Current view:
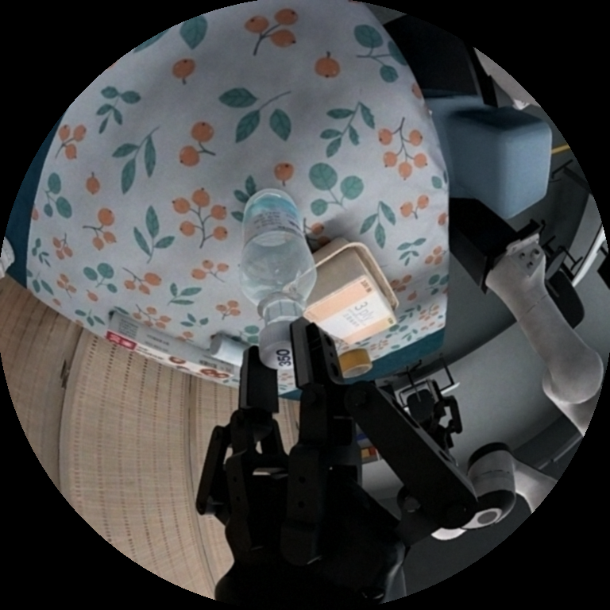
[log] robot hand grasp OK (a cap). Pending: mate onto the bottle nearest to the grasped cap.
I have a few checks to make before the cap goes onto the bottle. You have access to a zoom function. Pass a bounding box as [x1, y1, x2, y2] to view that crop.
[240, 280, 340, 380]
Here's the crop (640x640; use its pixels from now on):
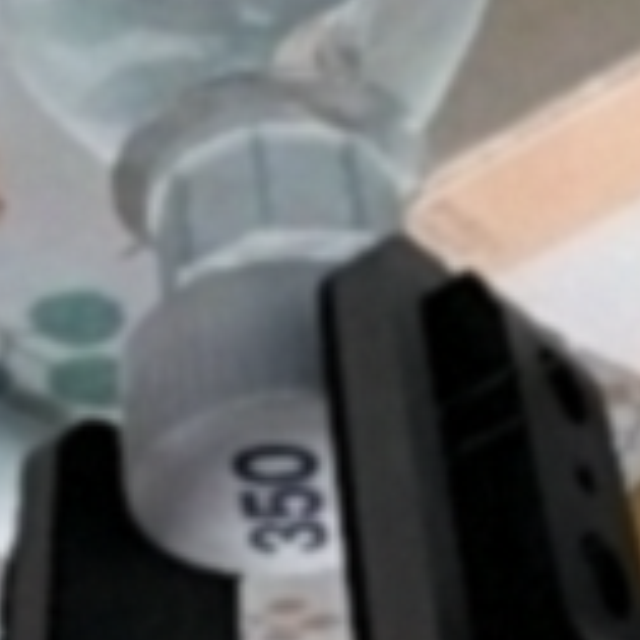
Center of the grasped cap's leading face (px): (279, 364)
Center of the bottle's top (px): (289, 302)
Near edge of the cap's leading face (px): (263, 258)
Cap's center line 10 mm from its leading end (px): (291, 454)
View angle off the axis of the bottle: 57°
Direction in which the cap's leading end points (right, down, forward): [-0.17, -0.69, 0.70]
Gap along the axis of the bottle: 6 mm
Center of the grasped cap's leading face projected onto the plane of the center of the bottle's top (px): (271, 306)

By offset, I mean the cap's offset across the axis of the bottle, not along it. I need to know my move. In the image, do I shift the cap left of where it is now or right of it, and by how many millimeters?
Right of it, 2 mm

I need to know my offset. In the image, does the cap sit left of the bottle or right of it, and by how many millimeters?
Left of it, 2 mm

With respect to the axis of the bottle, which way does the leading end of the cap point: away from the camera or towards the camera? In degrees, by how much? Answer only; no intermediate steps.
Away, 7°

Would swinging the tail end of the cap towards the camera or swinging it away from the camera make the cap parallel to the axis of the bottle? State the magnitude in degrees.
Away, 7°
